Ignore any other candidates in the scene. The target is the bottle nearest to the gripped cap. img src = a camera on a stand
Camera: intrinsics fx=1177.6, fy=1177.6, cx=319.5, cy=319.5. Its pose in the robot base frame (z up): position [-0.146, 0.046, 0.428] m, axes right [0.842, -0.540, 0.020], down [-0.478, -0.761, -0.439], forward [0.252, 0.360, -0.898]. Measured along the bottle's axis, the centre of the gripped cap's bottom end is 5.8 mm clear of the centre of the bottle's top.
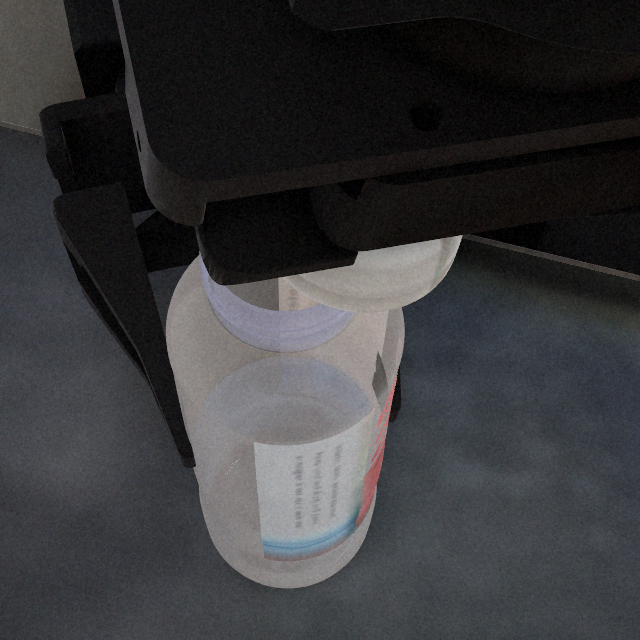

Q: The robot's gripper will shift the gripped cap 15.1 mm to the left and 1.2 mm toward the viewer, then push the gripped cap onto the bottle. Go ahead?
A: Not yet. Swing the gripped cap's back end 6° to the left, pivoting on its leading end. Then make that move, and push it straight on.
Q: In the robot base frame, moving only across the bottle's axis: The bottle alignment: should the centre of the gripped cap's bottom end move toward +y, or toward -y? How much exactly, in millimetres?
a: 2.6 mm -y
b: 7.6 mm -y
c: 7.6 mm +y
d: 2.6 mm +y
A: c
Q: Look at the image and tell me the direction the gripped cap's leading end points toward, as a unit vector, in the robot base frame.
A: [-0.10, 0.03, -0.99]
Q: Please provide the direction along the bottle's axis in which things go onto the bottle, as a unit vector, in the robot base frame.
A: [0.00, 0.00, -1.00]
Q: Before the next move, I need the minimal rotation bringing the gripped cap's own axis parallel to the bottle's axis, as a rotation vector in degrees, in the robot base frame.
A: [-2, -6, 0]
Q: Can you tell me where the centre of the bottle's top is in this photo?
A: [284, 242]
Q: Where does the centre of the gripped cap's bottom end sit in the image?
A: [357, 226]
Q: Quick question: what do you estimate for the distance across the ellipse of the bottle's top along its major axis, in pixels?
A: 166 px
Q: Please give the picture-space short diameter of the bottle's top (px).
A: 143 px
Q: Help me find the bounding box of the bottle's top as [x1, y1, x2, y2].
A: [201, 172, 367, 316]
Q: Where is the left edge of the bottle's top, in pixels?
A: [201, 238]
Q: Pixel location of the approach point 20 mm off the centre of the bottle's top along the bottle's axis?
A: [284, 191]
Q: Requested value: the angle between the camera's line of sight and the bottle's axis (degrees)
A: 30°
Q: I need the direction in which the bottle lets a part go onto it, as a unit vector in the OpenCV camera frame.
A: [-0.02, 0.44, 0.90]
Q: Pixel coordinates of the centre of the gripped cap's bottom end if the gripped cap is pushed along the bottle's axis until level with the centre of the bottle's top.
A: [356, 240]
